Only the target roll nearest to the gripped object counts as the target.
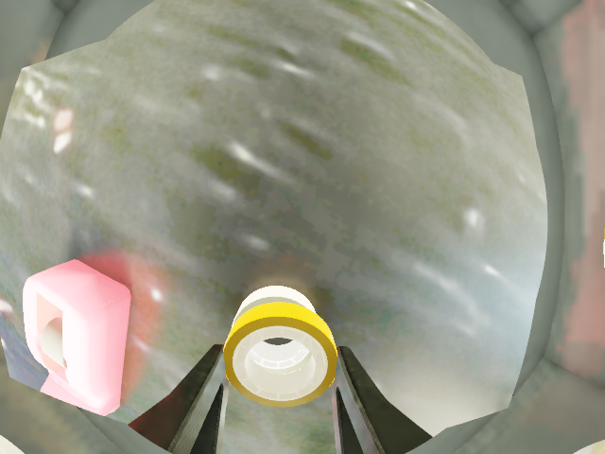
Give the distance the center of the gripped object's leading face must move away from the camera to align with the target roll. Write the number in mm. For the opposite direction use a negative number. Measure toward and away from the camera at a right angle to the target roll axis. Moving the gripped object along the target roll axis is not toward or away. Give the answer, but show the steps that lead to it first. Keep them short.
Leading end at [280, 349], target roll at [275, 338]
Gap along the axis ≈ 17.1 mm
Pushed straight on, it lands at [281, 332]
Its miss has a component of 6.1 px toward the camera
Scale that way ≈ 1.92 px/mm
Offset = 6.1 / 1.92 = 3.2 mm
Final answer: 3.2
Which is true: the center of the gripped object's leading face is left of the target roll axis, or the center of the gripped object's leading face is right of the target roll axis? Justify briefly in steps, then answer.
Leading end at [280, 349], target roll at [275, 338]
Gap along the axis ≈ 17.1 mm
Pushed straight on, it lands at [281, 332]
Its miss has a component of 5.1 px right
Scale that way ≈ 2.18 px/mm
Offset = 5.1 / 2.18 = 2.3 mm
Final answer: right
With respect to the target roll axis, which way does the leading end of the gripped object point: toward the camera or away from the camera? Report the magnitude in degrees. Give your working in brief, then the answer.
Leading end at [280, 349]
10 mm back along its center line: [280, 363]
If it were straight, that would be at [280, 362]
The difference has a component of 1.5 px away from the camera
At about 2.25 px/mm, that's 1.5 / 2.25 = 0.7 mm
Its back end leans asin(0.7 / 10) = 4° that way, so its leading end points toward the camera
Final answer: toward, 4 degrees
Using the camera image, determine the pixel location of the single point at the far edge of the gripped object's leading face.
[278, 389]
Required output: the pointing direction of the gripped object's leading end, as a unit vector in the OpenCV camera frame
[-0.04, -0.11, 0.99]
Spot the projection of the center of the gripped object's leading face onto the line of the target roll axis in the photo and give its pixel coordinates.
[274, 356]
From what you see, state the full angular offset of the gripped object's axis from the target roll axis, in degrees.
4 degrees
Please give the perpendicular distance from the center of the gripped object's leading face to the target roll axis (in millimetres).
4.0 mm
